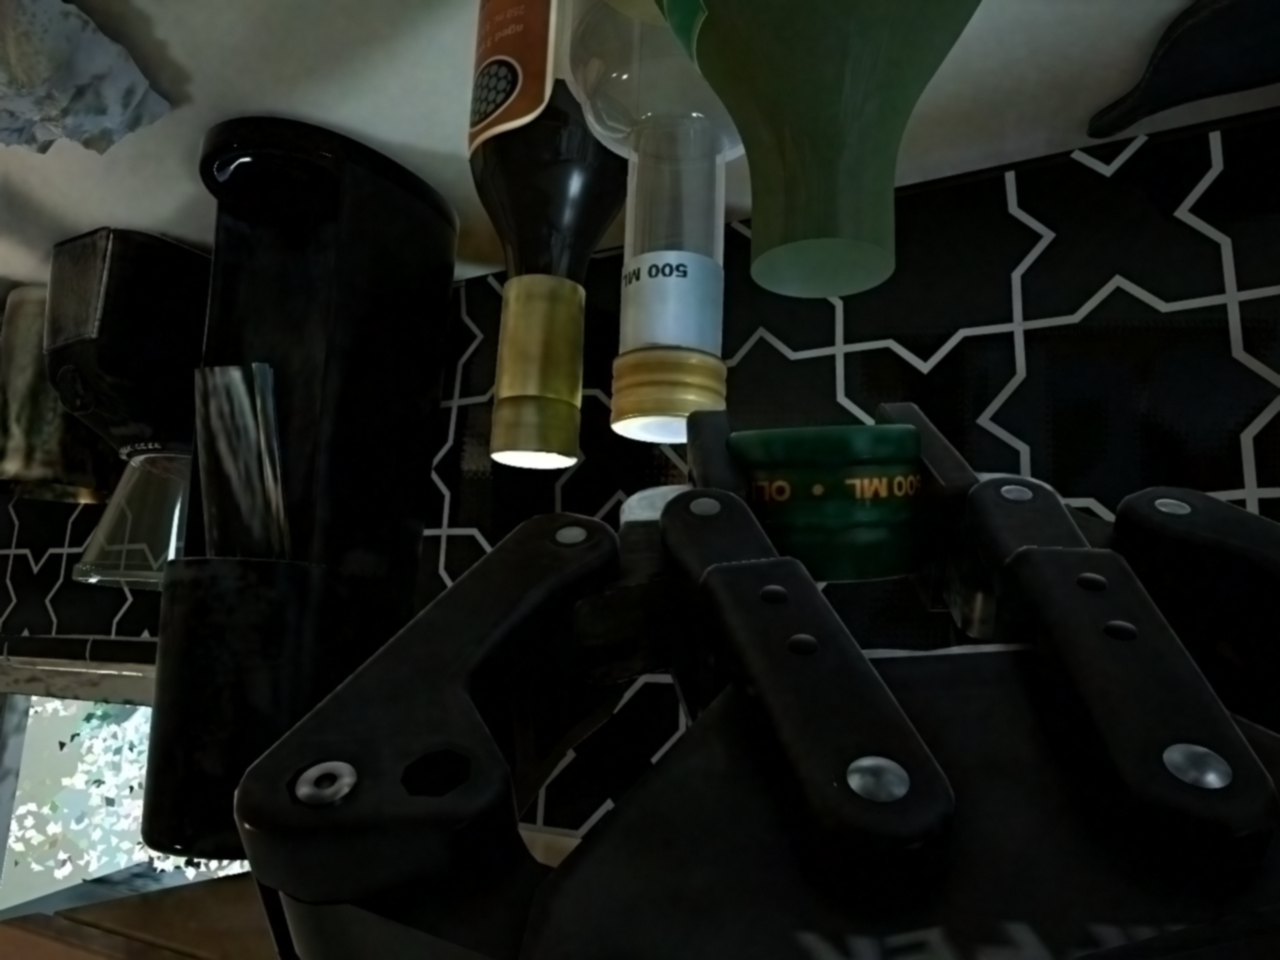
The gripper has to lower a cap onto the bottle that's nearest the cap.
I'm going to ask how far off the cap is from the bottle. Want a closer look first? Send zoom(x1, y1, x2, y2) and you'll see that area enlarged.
zoom(490, 10, 1060, 580)
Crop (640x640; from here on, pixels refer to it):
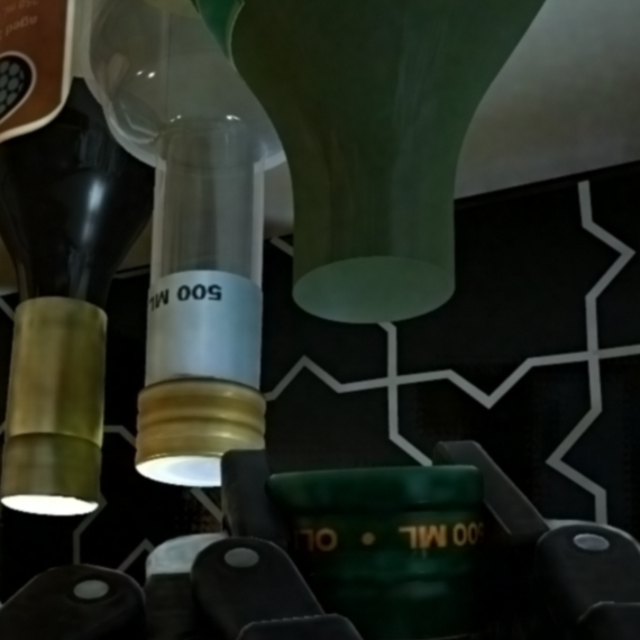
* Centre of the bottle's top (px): (372, 292)
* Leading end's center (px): (371, 470)
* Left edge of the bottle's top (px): (291, 295)
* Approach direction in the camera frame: [0.04, -0.98, 0.19]

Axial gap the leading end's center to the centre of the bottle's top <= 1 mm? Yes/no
No
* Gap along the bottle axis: 31.2 mm
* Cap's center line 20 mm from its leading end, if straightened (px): (371, 607)
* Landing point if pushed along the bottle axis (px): (371, 271)

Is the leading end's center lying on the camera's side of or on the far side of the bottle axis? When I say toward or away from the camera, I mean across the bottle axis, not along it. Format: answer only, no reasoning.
Camera's side

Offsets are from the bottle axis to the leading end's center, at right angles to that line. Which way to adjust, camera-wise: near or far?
Far.

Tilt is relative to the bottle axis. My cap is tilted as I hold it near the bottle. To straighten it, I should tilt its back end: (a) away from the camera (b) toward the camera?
b

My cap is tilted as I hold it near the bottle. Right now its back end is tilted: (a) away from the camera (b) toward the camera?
a

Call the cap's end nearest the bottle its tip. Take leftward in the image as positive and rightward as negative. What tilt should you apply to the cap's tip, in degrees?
-2.0°

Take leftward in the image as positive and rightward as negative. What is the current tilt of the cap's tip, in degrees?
2.0°
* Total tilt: 13.2 degrees
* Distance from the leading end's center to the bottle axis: 7.7 mm
